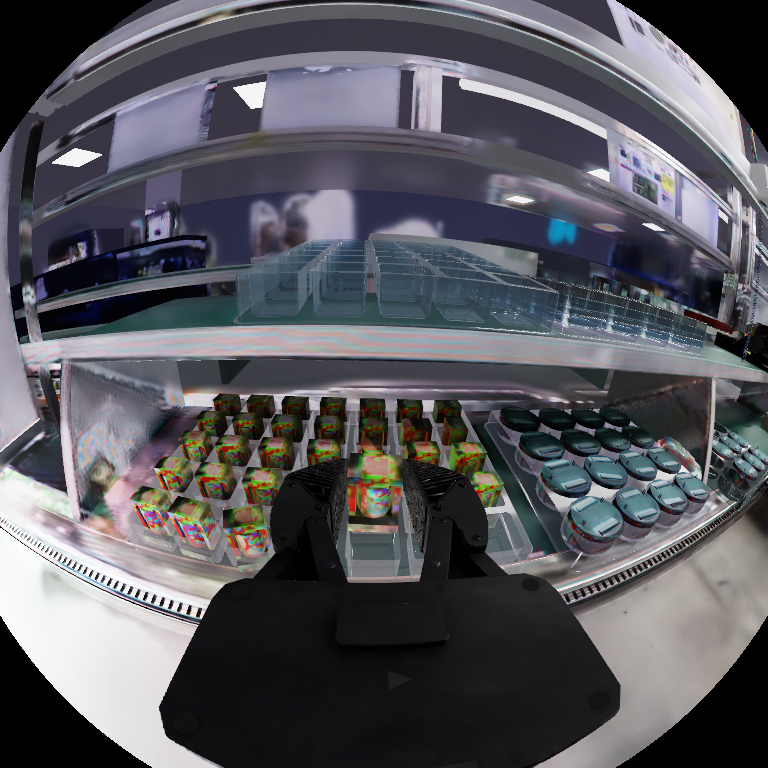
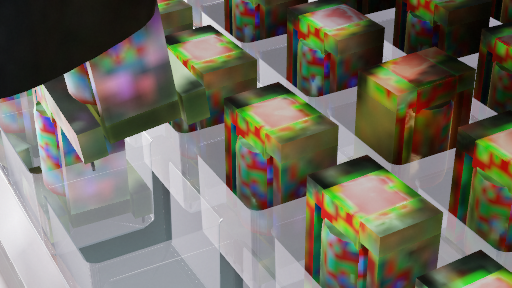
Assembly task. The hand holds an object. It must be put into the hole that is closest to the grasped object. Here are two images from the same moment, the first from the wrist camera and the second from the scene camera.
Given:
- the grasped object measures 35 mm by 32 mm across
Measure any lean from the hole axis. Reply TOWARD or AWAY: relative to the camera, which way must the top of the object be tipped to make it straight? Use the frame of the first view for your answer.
AWAY
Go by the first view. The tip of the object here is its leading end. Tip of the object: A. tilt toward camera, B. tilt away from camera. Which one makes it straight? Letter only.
A
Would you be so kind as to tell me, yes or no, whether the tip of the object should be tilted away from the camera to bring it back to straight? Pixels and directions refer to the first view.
No
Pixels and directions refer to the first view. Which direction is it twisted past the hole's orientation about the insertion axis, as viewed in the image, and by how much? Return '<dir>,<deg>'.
clockwise,2
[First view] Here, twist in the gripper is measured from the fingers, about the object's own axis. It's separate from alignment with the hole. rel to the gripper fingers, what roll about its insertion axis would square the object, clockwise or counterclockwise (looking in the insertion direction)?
counterclockwise
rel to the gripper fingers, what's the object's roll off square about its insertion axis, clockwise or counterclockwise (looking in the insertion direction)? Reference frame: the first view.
clockwise
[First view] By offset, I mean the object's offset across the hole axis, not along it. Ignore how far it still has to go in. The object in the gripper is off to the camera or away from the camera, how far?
Away from the camera, 2 mm.
